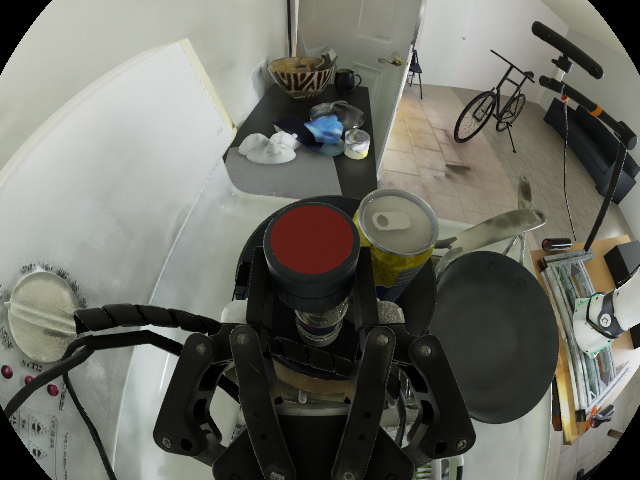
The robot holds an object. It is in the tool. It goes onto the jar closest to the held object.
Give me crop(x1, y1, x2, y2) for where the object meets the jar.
crop(240, 200, 380, 340)
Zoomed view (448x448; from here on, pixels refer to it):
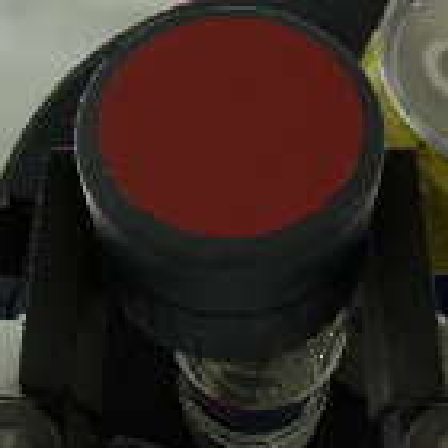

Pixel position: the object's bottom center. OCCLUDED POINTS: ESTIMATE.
(232,235)

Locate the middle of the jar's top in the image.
(259,300)

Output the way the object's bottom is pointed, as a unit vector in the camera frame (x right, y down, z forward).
[-0.01, 0.56, 0.83]

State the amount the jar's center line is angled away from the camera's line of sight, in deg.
21

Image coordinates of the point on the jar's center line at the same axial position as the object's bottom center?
(265,209)

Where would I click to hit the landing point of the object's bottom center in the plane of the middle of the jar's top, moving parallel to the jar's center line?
(234,321)

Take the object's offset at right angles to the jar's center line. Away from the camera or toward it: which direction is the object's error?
Toward the camera.

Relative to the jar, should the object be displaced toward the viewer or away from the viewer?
Away from the viewer

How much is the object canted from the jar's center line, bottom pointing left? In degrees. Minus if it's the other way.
0

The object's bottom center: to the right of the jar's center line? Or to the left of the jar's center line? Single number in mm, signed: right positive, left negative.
-5

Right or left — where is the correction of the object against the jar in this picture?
Right
